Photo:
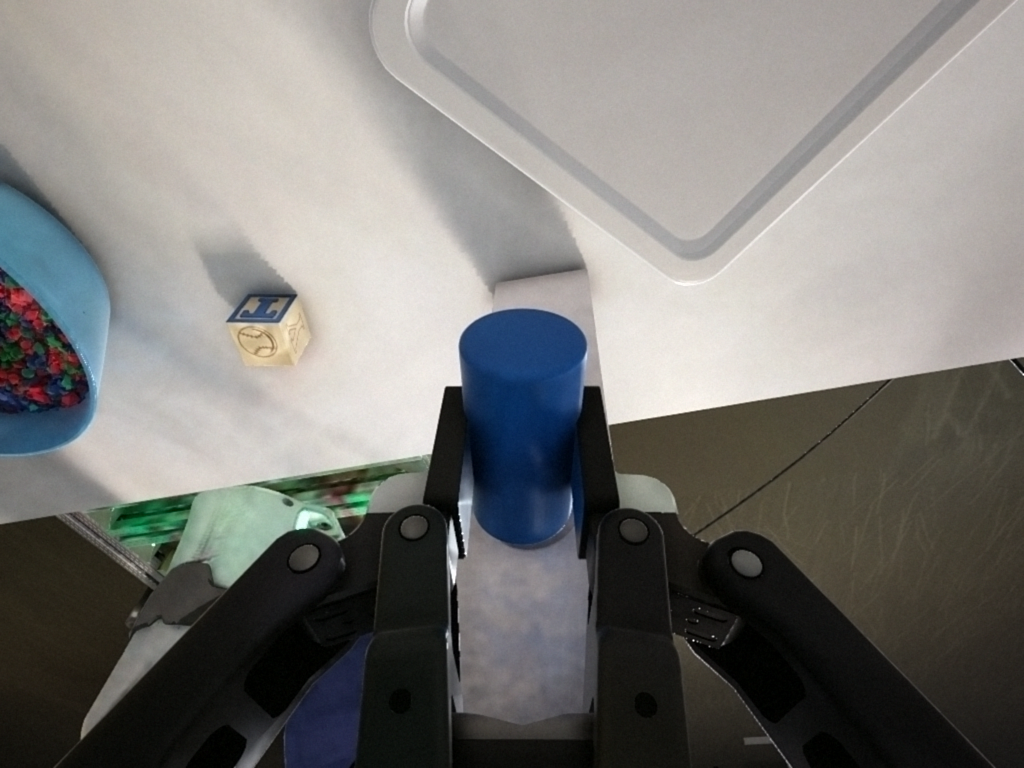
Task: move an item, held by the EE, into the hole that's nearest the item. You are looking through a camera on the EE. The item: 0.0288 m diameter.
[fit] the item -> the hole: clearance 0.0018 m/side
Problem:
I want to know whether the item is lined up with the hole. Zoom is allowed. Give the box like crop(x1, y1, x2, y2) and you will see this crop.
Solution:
crop(230, 260, 720, 750)
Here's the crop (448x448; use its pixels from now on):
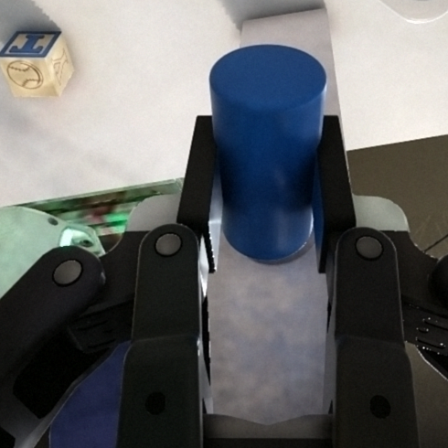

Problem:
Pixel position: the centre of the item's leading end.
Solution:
(266, 223)

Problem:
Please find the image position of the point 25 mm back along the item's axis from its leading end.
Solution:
(267, 167)

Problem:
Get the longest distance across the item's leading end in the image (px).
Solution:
90

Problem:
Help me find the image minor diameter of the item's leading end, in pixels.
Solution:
72

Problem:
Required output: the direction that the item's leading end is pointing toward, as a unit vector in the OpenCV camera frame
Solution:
[0.01, 0.79, 0.61]

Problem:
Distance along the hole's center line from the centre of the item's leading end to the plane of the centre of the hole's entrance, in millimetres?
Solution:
17.4 mm

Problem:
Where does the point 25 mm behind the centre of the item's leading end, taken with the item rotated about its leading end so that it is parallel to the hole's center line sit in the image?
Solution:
(250, 171)

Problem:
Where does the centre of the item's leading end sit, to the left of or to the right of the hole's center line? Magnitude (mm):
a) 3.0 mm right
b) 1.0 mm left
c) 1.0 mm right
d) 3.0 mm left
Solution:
d

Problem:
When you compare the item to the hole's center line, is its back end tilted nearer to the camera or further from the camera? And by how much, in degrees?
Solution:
0°

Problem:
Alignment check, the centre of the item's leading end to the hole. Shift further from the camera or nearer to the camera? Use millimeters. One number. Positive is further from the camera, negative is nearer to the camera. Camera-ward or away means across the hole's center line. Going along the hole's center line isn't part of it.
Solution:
11.3

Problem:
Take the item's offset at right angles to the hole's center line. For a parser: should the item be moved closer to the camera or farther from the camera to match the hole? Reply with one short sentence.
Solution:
It should be moved farther from the camera.

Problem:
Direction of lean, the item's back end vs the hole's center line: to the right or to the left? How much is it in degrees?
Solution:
11° right

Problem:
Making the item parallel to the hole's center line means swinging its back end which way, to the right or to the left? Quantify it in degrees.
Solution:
11° left

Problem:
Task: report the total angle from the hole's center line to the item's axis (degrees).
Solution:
12
